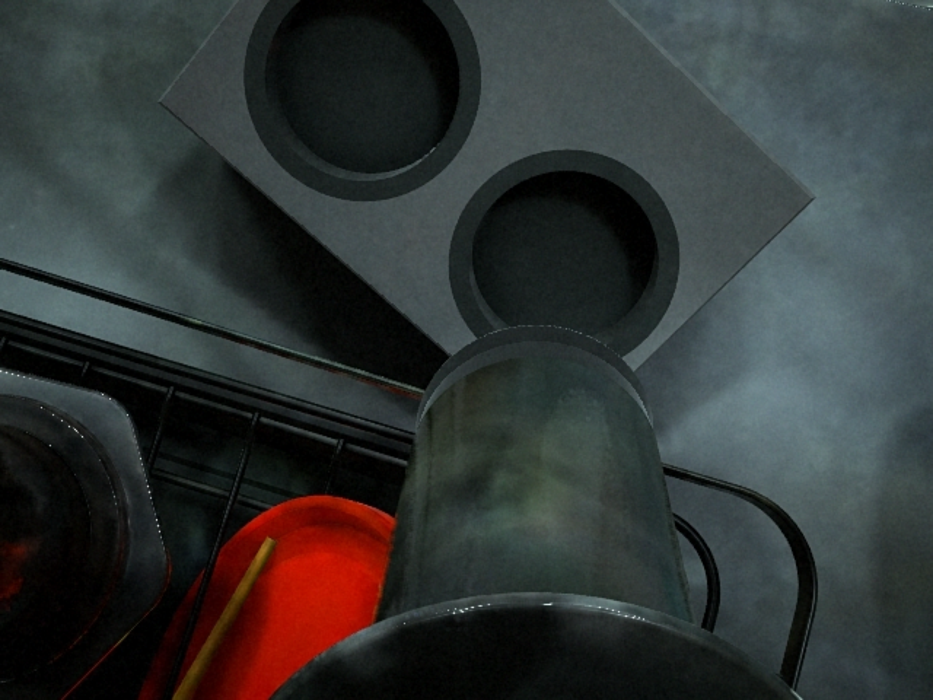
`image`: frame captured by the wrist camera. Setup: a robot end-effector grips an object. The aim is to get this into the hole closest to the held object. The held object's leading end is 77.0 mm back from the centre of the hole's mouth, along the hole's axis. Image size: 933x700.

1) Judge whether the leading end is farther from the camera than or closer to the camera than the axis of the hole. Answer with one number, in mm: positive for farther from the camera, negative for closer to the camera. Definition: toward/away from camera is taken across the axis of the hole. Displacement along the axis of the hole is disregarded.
21.1
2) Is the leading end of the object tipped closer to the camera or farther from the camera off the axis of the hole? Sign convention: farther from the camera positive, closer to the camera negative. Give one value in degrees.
-4
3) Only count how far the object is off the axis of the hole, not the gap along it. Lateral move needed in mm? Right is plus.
7.9 mm
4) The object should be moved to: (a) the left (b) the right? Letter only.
b
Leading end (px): (533, 433)
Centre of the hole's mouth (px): (563, 265)
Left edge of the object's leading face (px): (414, 434)
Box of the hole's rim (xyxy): [468, 170, 658, 355]
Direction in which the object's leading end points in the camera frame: [0.06, -0.38, 0.92]
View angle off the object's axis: 27°
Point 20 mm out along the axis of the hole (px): (564, 282)
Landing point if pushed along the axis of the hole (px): (536, 334)
